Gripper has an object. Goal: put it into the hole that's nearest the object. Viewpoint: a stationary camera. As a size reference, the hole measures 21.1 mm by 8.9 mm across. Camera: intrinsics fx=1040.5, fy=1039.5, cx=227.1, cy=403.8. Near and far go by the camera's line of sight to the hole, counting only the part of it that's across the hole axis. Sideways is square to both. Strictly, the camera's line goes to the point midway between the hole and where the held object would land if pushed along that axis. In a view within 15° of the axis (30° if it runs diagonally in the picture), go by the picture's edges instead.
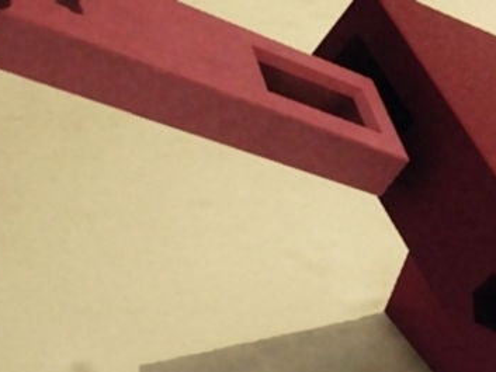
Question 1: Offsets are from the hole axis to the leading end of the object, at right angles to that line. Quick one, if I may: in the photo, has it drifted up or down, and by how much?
Down, 5.7 mm

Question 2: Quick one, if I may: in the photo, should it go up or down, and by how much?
Up, 5.7 mm

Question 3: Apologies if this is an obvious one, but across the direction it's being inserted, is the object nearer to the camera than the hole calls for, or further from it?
nearer

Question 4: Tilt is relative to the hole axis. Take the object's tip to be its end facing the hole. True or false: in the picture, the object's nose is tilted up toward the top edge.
False

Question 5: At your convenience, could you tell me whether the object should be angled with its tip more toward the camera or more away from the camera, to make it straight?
Away

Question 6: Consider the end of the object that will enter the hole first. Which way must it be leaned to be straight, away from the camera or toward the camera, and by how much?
Away from the camera, 13.2°

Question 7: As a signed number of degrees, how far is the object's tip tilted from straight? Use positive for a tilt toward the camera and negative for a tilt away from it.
+13.2°
